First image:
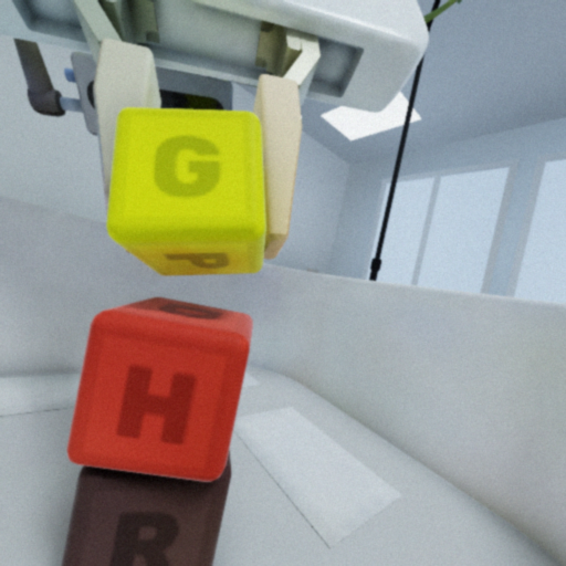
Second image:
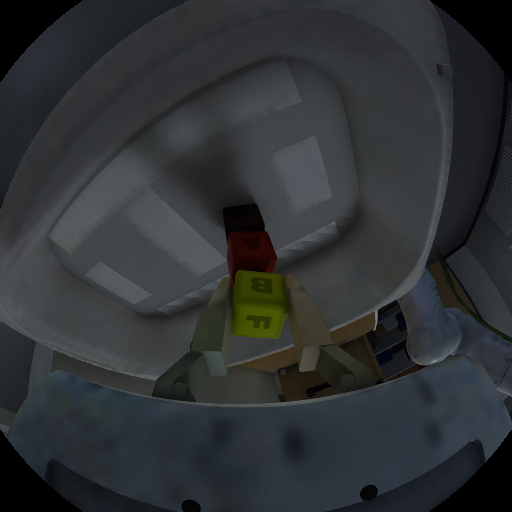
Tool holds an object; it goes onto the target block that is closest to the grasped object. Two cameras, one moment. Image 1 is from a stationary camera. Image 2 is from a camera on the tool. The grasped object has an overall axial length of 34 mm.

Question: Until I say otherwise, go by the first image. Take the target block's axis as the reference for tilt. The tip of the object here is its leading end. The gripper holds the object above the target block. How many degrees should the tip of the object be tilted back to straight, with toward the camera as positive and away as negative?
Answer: -19°
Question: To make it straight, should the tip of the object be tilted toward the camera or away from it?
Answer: The tip should be tilted 19° away from the camera.
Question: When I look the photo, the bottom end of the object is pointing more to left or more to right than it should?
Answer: right
